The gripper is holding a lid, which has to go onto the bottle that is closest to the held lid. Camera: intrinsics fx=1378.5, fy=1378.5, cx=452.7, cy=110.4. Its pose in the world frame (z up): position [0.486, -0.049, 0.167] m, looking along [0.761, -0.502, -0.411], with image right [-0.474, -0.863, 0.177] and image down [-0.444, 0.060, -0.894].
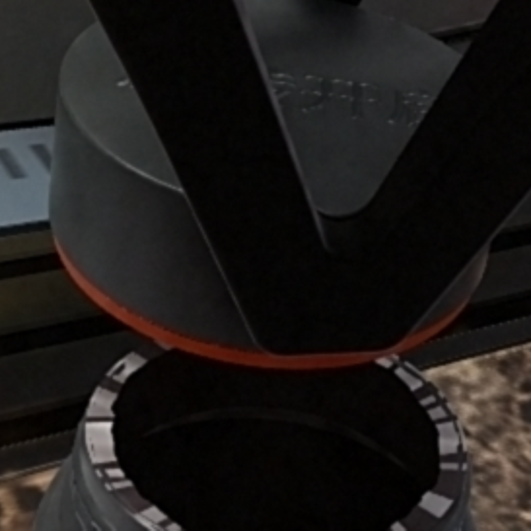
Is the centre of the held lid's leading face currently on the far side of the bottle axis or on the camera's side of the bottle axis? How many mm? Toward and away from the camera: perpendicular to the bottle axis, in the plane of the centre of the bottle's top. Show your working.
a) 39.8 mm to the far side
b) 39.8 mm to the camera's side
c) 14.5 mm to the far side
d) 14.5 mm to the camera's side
Leading end at (271, 229), bottle at (281, 427)
Gap along the axis ≈ 17.1 mm
Pushed straight on, it lands at (254, 348)
Its miss has a component of 75.0 px away from the camera
Scale that way ≈ 5.17 px/mm
Offset = 75.0 / 5.17 = 14.5 mm
Answer: c

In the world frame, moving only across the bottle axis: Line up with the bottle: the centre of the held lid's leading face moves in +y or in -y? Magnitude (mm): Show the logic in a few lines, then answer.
Move right ≈ 4.5 mm, along [-0.45, -0.89, 0.00]
Move away from the camera ≈ -14.5 mm, along [0.89, -0.45, 0.00]
y: 4.5 × -0.89 + -14.5 × -0.45 = 2.5 mm
Answer: +y, 2.5 mm

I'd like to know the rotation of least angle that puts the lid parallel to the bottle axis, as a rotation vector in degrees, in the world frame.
[1, 5, 0]

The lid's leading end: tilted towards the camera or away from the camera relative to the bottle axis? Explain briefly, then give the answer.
Leading end at (271, 229)
10 mm back along its center line: (283, 157)
If it were straight, that would be at (282, 154)
The difference has a component of 3.3 px towards the camera
At about 4.02 px/mm, that's 3.3 / 4.02 = 0.8 mm
Its back end leans asin(0.8 / 10) = 5° that way, so its leading end points away from the camera
Answer: Away

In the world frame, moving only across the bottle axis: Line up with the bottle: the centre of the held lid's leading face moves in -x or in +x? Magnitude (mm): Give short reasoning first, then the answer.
Move right ≈ 4.5 mm, along [-0.45, -0.89, 0.00]
Move away from the camera ≈ -14.5 mm, along [0.89, -0.45, 0.00]
x: 4.5 × -0.45 + -14.5 × 0.89 = -14.9 mm
Answer: -x, 14.9 mm

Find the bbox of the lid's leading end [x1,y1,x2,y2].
[52, 119, 477, 370]

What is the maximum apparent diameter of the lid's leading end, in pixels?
428 px

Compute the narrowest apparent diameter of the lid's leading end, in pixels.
246 px

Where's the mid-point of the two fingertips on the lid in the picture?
(286, 192)
